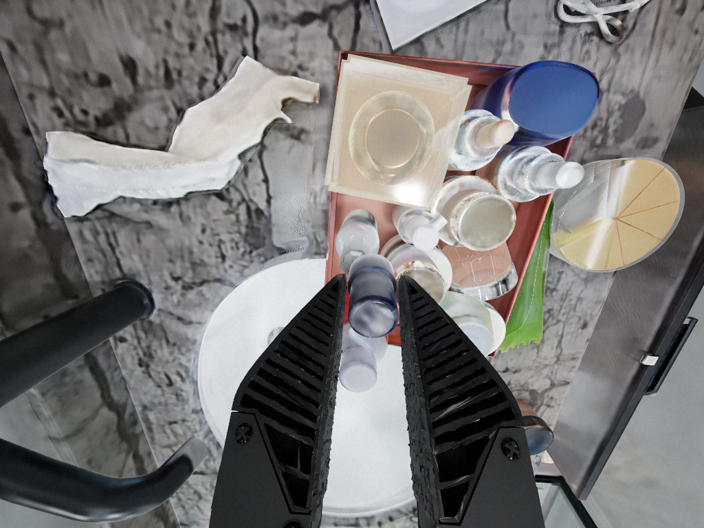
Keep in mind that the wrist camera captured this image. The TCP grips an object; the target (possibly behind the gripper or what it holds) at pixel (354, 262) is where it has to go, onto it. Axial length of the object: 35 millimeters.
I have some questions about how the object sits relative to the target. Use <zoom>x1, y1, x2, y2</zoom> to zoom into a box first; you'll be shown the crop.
<zoom>300, 220, 430, 350</zoom>
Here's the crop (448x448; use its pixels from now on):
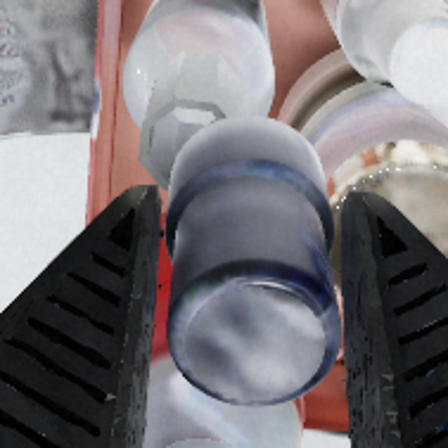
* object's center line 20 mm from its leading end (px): (250, 264)
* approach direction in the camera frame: [0.06, -0.34, 0.94]

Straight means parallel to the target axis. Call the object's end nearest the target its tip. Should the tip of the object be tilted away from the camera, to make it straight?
Yes

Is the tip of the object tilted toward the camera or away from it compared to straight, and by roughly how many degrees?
Toward the camera, 5°

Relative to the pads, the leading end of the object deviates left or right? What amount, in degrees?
0°
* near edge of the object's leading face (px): (252, 115)
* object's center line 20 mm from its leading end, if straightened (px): (248, 251)
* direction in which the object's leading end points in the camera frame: [0.05, -0.42, 0.91]
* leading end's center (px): (246, 186)
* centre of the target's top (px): (188, 147)

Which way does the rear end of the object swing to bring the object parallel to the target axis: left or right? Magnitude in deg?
1° left
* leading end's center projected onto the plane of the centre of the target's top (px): (245, 148)

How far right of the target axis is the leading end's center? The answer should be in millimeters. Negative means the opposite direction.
8.7

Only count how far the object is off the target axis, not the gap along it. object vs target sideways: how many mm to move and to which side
8.7 mm, left
